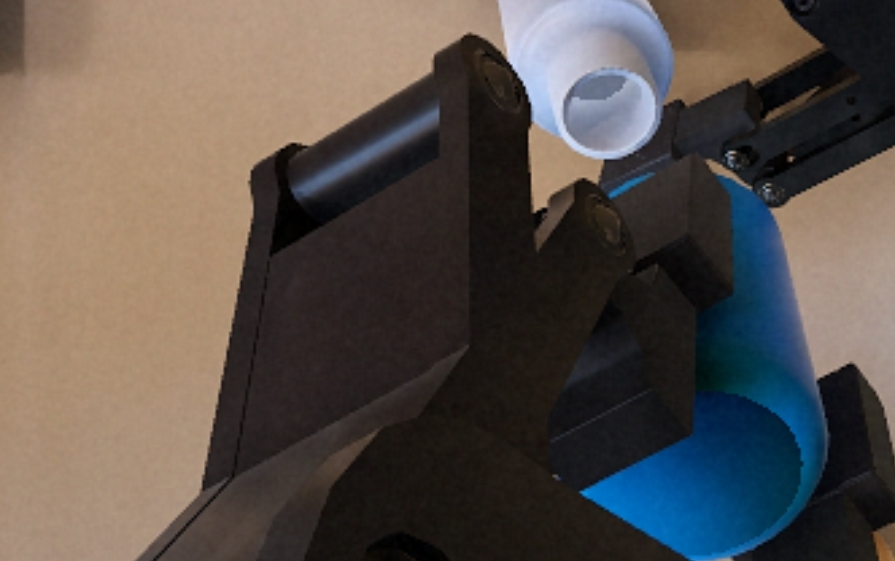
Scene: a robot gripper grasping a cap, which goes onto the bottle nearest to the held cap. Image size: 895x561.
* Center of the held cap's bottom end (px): x=680, y=261
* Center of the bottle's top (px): x=609, y=111
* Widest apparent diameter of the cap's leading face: 209 px
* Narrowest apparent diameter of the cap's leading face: 177 px
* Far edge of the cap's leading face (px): x=710, y=342
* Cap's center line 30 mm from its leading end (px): x=692, y=423
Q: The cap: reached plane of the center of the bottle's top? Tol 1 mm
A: No
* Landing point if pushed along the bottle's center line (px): x=633, y=140
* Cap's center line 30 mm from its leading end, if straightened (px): x=741, y=418
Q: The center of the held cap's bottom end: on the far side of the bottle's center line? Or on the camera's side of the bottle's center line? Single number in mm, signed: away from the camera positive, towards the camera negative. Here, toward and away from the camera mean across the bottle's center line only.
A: 6.1
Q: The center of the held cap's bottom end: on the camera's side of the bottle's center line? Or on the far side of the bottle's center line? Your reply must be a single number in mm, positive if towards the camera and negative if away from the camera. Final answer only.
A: -6.1
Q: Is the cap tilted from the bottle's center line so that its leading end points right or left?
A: Right
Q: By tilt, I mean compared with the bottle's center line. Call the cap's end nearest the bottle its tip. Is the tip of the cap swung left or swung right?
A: It's swung right.
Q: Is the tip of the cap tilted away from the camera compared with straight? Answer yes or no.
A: yes
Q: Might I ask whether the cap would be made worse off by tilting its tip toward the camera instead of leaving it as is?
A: No
